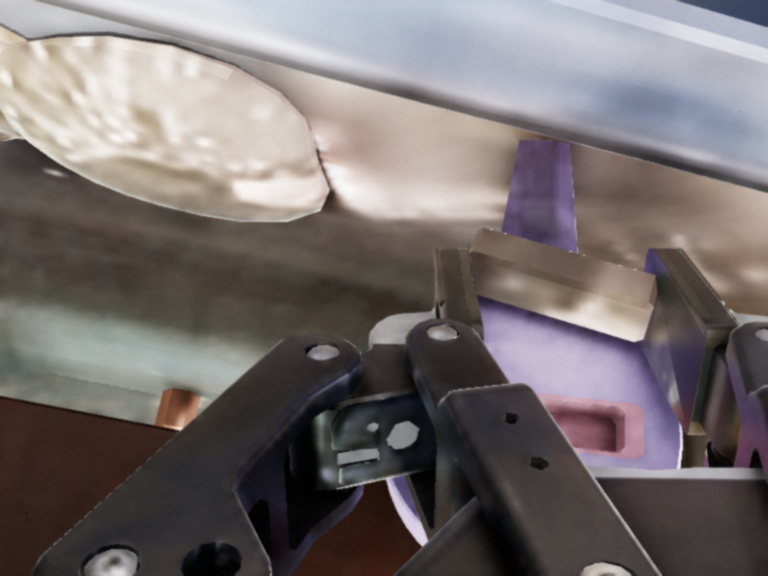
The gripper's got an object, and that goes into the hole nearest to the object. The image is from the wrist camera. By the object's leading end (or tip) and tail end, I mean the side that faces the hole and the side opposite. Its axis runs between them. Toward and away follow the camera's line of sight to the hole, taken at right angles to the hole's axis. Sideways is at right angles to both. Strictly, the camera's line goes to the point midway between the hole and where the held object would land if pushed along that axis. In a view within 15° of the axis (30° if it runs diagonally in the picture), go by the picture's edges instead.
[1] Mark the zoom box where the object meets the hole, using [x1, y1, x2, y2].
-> [348, 90, 768, 510]
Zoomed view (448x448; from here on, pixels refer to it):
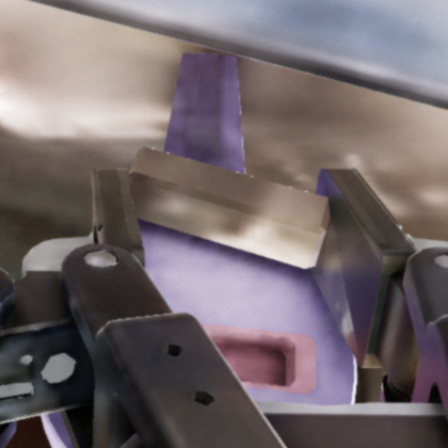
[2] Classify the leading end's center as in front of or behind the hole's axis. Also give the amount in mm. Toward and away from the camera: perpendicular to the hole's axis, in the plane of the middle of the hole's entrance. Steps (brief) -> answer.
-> Leading end at (222, 228), hole at (192, 350)
Gap along the axis ≈ 3.6 mm
Pushed straight in, it lands at (219, 235)
Its miss has a component of 117.9 px away from the viewer
Scale that way ≈ 4.64 px/mm
Offset = 117.9 / 4.64 = 25.4 mm
=> 25.4 mm behind
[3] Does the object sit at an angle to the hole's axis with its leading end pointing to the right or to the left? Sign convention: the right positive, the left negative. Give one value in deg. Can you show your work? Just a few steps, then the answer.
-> Leading end at (222, 228)
10 mm back along its center line: (228, 198)
If it were straight, that would be at (229, 206)
The difference has a component of 3.0 px to the left
At about 5.31 px/mm, that's 3.0 / 5.31 = 0.6 mm
Its tail end leans asin(0.6 / 10) = 3° that way, so its leading end points to the right
=> 3
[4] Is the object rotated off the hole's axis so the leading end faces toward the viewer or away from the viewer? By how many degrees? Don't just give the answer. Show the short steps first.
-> If it were straight, the object would be seen about 26° from end-on
It's seen about 36° from end-on
Its tail end leans 36 - 26 = 10° away from the viewer, so its leading end points toward the viewer
=> 10 degrees toward
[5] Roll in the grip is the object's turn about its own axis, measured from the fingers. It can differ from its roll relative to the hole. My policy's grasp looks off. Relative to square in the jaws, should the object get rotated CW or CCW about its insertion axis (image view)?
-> CCW
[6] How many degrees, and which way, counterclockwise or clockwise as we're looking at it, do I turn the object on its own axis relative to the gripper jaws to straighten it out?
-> 21 degrees counterclockwise
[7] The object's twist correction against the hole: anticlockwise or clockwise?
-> The twist correction is anticlockwise.
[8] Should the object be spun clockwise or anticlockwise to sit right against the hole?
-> anticlockwise
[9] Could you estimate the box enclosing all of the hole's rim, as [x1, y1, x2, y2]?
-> [88, 315, 295, 387]
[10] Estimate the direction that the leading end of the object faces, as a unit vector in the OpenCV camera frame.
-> [0.04, 0.58, 0.81]
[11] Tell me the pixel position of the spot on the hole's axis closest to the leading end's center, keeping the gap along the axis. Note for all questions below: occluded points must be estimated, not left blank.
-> (194, 345)
